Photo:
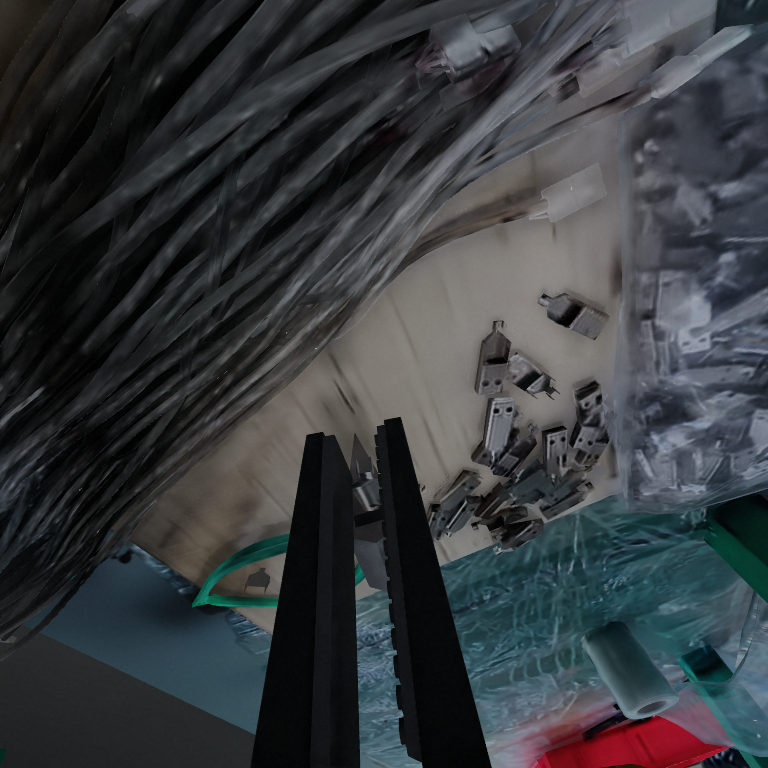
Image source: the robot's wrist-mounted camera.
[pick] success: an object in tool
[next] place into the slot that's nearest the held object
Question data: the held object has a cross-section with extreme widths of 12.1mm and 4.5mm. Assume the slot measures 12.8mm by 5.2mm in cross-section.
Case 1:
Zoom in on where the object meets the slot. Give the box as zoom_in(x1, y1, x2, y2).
zoom_in(270, 370, 490, 590)
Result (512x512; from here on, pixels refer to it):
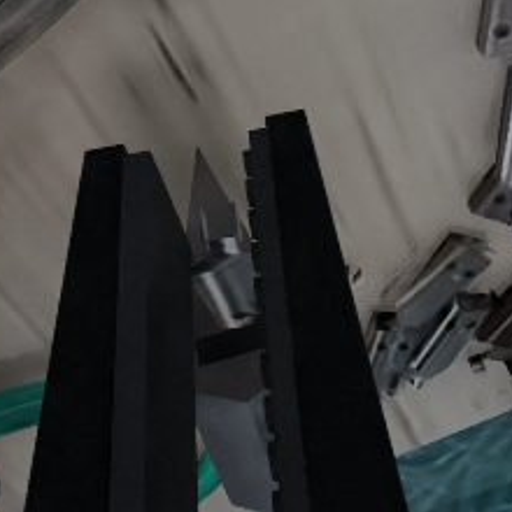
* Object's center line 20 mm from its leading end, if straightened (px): (231, 217)
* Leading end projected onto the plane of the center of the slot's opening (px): (275, 353)
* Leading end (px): (260, 307)

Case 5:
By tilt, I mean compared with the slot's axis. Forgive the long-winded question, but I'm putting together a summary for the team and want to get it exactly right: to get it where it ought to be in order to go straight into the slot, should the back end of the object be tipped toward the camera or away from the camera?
Away

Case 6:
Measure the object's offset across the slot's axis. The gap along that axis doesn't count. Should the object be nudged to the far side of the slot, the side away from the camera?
Yes

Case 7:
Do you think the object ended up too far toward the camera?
Yes

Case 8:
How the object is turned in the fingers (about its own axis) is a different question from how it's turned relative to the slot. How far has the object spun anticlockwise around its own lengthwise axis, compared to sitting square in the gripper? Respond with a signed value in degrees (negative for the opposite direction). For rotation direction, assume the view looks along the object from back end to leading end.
+1.2

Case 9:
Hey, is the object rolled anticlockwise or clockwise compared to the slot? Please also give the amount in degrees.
6.2 degrees clockwise
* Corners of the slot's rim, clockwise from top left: (194, 339), (270, 317), (276, 344), (199, 367)
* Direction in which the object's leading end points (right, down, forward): [0.14, 0.54, 0.83]

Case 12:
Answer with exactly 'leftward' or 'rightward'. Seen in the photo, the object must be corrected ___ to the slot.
leftward
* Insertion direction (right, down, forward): [0.20, 0.79, 0.58]
